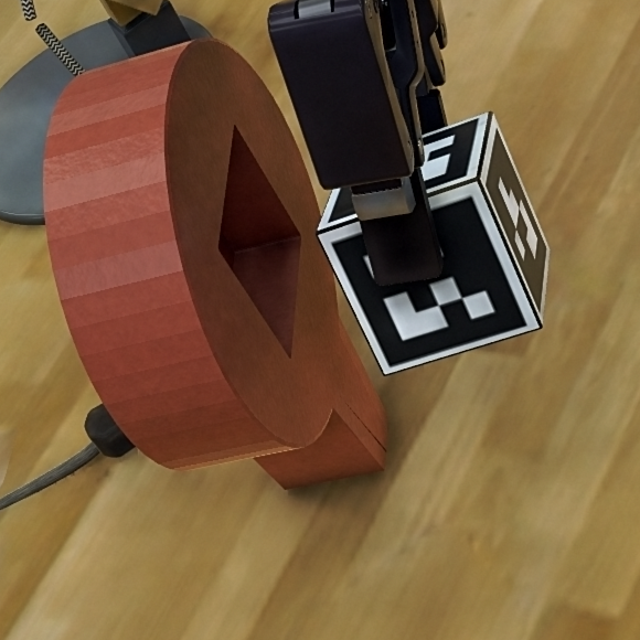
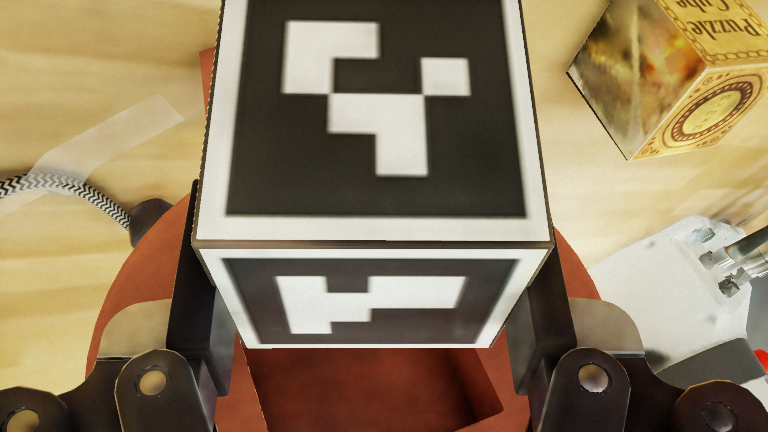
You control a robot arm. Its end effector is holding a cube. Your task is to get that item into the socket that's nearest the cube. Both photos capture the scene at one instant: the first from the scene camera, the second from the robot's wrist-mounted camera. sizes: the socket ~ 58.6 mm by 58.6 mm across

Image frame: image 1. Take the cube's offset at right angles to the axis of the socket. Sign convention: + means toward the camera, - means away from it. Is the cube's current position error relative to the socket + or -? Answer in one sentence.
The error is -.

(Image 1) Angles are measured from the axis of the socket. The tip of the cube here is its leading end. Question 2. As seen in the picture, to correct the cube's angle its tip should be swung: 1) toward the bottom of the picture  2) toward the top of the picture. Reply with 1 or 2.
2

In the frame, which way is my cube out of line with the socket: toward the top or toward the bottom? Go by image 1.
bottom
